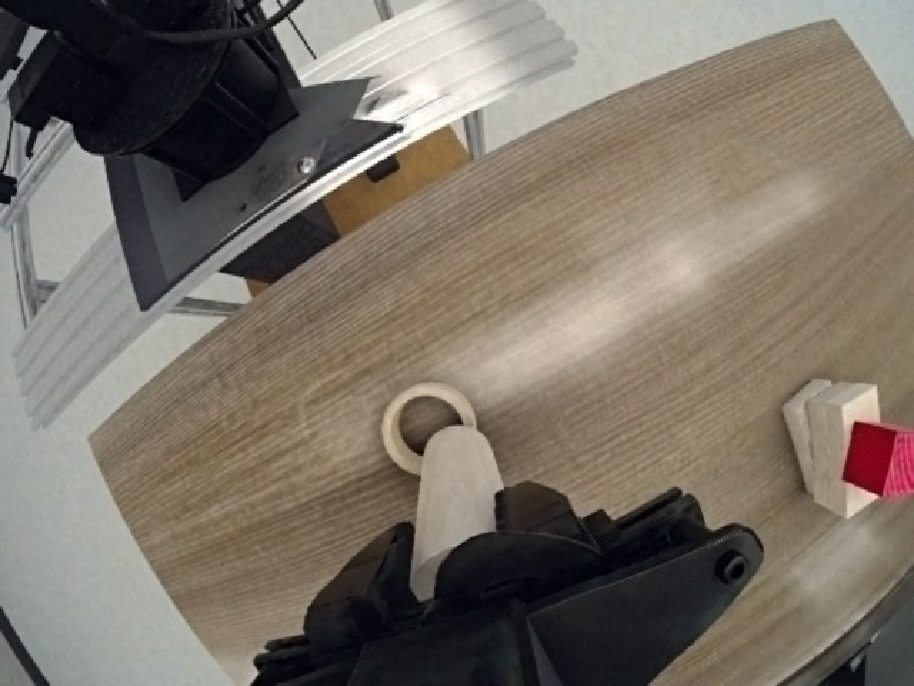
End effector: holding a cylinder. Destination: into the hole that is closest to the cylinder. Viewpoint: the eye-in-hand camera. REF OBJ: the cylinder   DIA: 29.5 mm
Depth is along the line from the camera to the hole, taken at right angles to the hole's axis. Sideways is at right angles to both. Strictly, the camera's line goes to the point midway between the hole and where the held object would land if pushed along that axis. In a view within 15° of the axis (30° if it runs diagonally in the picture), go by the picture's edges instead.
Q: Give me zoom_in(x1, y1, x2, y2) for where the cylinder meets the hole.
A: zoom_in(270, 360, 530, 620)
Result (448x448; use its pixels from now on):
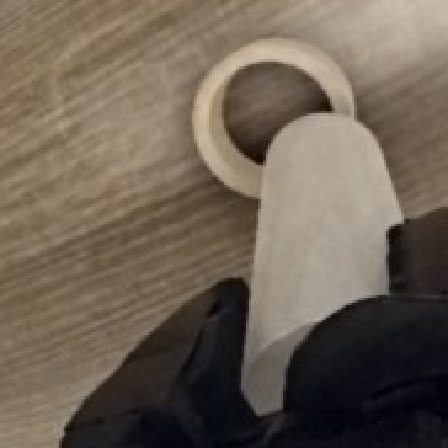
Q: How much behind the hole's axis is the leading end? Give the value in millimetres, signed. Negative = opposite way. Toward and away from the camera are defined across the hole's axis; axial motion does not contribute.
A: +3.0
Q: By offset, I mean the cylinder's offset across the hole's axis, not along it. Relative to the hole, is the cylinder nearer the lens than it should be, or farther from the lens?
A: Farther
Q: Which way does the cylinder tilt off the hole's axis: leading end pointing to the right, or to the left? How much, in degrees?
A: left, 8.7 deg
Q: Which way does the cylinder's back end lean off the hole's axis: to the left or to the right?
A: right
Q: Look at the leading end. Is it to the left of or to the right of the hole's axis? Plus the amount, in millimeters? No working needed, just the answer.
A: right, 16.8 mm
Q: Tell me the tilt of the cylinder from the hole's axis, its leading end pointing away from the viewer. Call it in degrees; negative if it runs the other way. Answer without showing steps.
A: -1.4
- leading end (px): [324, 167]
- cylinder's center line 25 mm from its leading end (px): [328, 208]
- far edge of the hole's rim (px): [243, 179]
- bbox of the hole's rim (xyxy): [208, 61, 334, 186]
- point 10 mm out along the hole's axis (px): [264, 133]
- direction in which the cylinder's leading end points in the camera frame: [-0.03, -0.10, 0.99]
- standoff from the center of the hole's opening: 2.7 mm
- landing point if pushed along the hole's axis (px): [325, 164]
